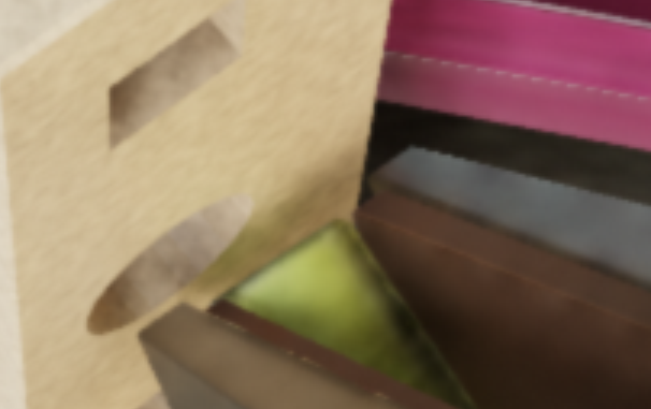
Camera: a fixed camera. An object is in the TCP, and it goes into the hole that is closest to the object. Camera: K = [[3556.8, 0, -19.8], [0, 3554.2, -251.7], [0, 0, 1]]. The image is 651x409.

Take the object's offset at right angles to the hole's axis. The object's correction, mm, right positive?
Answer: -6.1 mm

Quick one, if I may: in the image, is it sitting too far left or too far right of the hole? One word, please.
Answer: right

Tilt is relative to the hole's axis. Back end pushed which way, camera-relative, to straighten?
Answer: Toward the camera.

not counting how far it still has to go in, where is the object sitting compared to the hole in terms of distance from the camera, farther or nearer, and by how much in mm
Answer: farther, 8.9 mm

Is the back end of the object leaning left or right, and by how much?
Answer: Left, 5°
